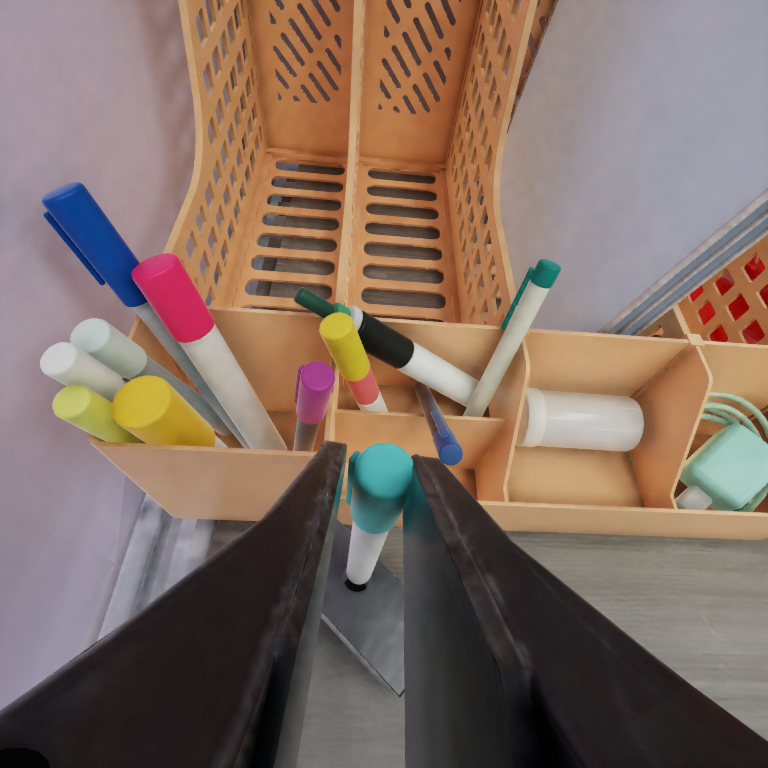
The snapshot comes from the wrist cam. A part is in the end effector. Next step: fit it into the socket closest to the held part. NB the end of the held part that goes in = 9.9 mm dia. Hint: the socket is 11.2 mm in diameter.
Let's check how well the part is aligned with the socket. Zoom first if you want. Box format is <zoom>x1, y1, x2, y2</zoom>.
<zoom>310, 510, 410, 610</zoom>
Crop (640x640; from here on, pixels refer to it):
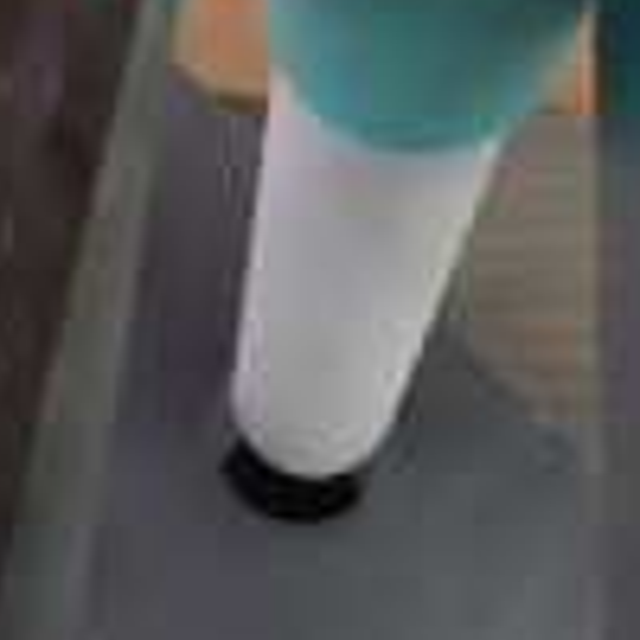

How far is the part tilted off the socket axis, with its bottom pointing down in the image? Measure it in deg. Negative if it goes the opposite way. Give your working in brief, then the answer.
Bottom at (314, 392)
50 mm back along its center line: (365, 195)
If it were straight, that would be at (361, 207)
The difference has a component of 11.7 px up in the image
At about 22.1 px/mm, that's 11.7 / 22.1 = 0.5 mm
Its tail end leans asin(0.5 / 50) = 1° that way, so its bottom points down in the image
Answer: 1

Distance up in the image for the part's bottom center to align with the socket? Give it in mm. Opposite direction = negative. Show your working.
Bottom at (314, 392), socket at (304, 424)
Gap along the axis ≈ 1.3 mm
Pushed straight in, it lands at (313, 396)
Its miss has a component of 27.9 px up in the image
Scale that way ≈ 17.36 px/mm
Offset = 27.9 / 17.36 = 1.6 mm
Answer: -1.6

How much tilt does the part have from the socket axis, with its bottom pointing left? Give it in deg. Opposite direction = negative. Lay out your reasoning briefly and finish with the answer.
Bottom at (314, 392)
50 mm back along its center line: (365, 195)
If it were straight, that would be at (361, 207)
The difference has a component of 4.1 px right
At about 21.3 px/mm, that's 4.1 / 21.3 = 0.2 mm
Its tail end leans asin(0.2 / 50) = 0° that way
Answer: 0
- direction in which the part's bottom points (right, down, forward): [-0.10, 0.54, 0.84]
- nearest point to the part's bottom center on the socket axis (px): (305, 420)
